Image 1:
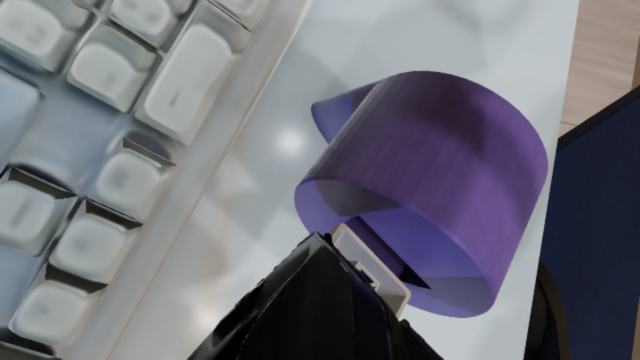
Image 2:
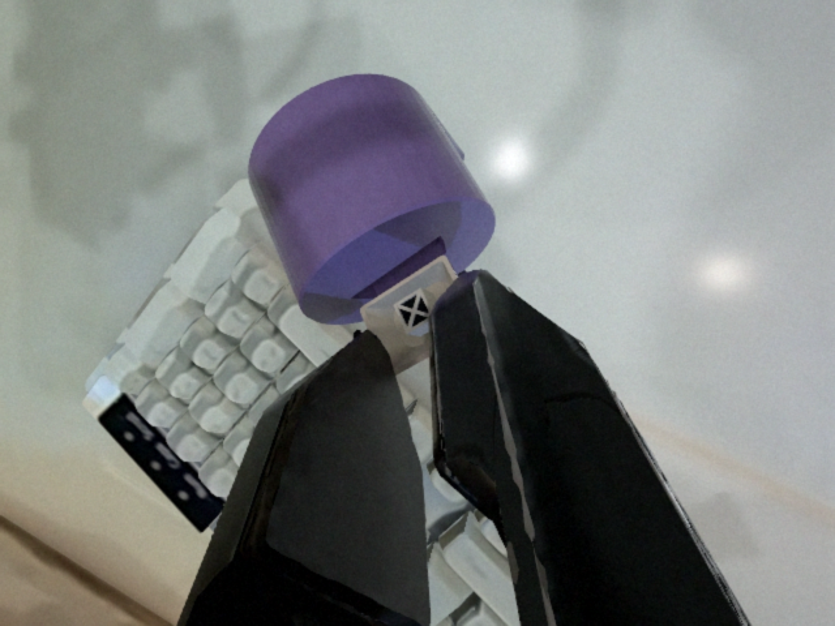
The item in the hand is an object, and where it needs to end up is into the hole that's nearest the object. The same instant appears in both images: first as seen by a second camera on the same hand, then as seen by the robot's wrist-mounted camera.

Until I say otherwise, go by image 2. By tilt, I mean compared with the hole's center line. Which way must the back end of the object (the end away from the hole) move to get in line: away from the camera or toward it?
Away from the camera
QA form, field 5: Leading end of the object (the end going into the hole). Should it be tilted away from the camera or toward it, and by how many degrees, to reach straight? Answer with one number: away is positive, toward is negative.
-1.8°
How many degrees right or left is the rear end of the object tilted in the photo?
2.1° left.
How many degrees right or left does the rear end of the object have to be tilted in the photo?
2.1° right.
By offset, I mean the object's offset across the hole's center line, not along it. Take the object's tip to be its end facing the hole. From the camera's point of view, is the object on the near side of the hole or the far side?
The far side.
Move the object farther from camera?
No
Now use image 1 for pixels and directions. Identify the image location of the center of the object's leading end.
(366, 258)
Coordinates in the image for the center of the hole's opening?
(382, 253)
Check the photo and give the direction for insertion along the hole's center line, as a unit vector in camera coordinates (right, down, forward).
[0.54, -0.72, 0.43]
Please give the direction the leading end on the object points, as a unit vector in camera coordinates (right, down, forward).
[0.53, -0.70, 0.48]
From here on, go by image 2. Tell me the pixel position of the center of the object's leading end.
(408, 285)
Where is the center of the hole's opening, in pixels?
(403, 272)
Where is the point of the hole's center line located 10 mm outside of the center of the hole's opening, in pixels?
(422, 310)
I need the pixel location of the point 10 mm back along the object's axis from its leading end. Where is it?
(426, 323)
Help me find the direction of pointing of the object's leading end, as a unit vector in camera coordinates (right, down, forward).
[-0.40, -0.86, 0.32]
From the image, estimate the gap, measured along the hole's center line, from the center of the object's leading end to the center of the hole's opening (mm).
2.4 mm
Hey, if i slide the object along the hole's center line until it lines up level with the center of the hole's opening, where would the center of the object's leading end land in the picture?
(404, 277)
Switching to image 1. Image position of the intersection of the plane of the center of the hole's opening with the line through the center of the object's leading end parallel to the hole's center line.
(371, 250)
